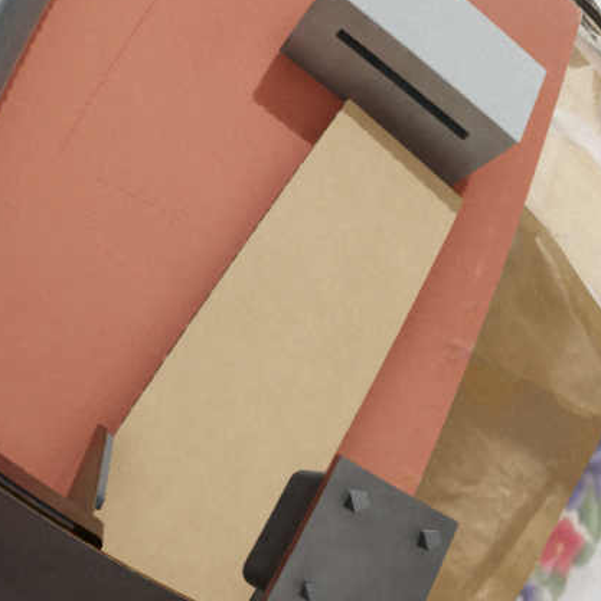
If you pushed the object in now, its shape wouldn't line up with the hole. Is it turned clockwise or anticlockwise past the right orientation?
It's turned clockwise past it.
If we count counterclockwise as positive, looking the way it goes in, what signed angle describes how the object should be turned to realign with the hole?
3°
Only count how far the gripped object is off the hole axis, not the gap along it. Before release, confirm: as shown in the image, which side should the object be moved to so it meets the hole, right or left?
Left
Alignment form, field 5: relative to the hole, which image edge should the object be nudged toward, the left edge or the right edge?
Left edge
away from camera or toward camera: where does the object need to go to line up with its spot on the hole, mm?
toward camera, 20.3 mm
